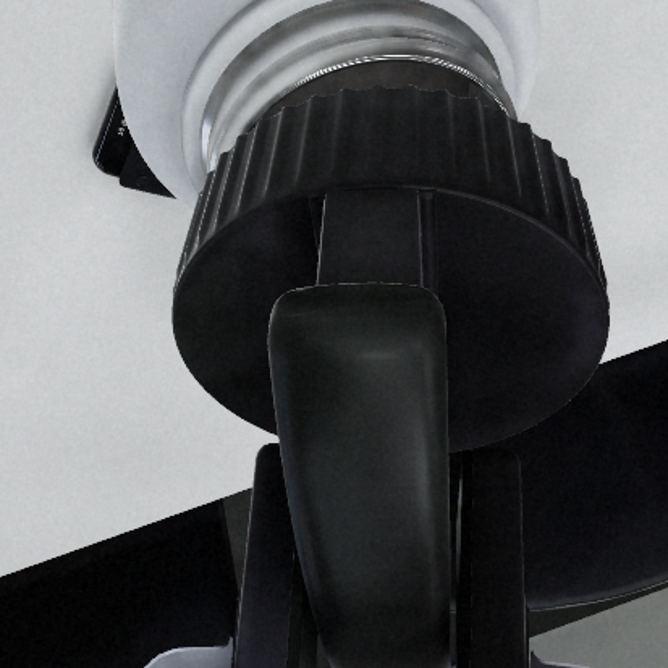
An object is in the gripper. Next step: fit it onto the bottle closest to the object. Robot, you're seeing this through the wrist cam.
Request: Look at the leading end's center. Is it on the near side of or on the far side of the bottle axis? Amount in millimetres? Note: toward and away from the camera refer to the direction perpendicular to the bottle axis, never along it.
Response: 0 mm

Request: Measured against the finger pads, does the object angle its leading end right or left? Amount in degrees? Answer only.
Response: Left, 1°

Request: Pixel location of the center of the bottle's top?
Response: [370, 189]

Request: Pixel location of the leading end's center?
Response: [387, 246]

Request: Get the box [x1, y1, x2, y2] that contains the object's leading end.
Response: [194, 83, 587, 362]

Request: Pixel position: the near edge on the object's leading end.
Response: [338, 87]

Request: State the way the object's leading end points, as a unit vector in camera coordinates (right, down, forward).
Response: [0.06, -0.76, 0.65]

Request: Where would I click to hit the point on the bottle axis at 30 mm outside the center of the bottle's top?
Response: [410, 308]

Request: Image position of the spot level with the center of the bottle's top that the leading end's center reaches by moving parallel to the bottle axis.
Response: [368, 189]
